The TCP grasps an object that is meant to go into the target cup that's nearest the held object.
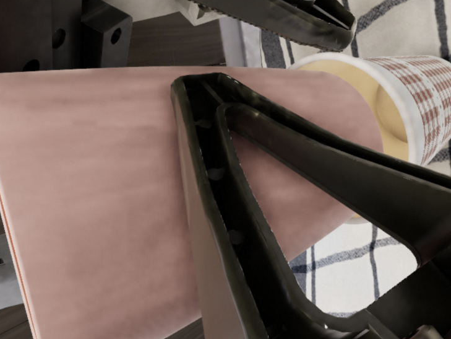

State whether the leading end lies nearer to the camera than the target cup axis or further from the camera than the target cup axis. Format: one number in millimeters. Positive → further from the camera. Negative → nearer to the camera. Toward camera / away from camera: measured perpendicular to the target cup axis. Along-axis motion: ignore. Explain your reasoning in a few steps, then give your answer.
Leading end at [321, 145], target cup at [327, 143]
Gap along the axis ≈ 7.5 mm
Pushed straight in, it lands at [332, 140]
Its miss has a component of 5.2 px nearer to the camera
Scale that way ≈ 1.91 px/mm
Offset = 5.2 / 1.91 = 2.7 mm
Answer: -2.7
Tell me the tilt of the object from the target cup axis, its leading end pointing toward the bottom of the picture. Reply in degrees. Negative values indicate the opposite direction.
6
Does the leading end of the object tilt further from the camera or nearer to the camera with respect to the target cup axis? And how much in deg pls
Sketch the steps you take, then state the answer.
If it were straight, the object would be seen about 40° from end-on
It's seen about 44° from end-on
Its rear end leans 44 - 40 = 4° further from the camera, so its leading end points nearer to the camera
Answer: nearer, 4°
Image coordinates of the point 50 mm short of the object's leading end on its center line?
[215, 176]
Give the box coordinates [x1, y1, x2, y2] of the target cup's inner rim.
[268, 61, 405, 219]
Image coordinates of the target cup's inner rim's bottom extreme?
[362, 218]
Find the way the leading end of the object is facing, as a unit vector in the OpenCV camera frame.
[0.79, -0.20, 0.59]
